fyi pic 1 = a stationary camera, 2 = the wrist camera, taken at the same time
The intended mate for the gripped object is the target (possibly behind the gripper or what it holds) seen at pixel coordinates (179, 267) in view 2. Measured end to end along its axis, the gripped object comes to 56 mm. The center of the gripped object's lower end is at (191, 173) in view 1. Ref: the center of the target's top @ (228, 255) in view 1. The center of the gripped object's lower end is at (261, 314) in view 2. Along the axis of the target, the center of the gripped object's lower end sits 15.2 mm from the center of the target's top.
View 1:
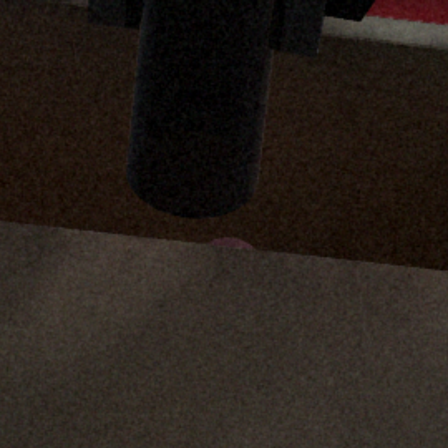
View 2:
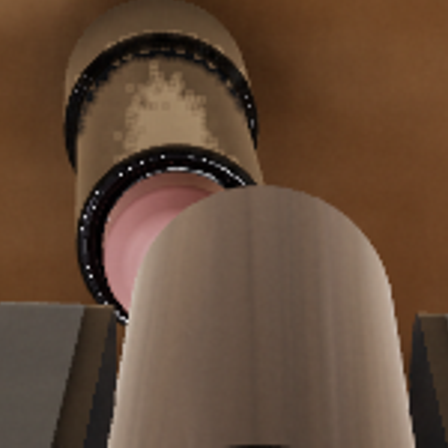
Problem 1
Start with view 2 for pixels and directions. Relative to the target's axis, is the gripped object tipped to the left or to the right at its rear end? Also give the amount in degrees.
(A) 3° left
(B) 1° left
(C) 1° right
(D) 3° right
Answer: A
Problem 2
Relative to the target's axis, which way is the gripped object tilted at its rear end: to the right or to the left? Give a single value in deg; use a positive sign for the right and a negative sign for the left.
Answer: -3
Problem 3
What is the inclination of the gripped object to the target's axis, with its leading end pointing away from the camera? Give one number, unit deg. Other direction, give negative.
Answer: 1
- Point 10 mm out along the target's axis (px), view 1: (230, 202)
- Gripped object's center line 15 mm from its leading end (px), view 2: (261, 377)
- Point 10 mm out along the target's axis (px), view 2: (183, 303)
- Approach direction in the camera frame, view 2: [-0.03, -0.09, 1.00]
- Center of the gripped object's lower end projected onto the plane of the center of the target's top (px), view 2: (249, 258)
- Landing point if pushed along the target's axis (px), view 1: (189, 254)
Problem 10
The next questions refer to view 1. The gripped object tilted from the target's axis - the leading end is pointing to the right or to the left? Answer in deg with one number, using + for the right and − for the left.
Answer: -3
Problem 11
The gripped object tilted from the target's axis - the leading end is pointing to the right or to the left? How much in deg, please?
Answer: 3° left
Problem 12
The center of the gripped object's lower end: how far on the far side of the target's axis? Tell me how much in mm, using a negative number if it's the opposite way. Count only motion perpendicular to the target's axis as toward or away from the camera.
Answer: -0.2
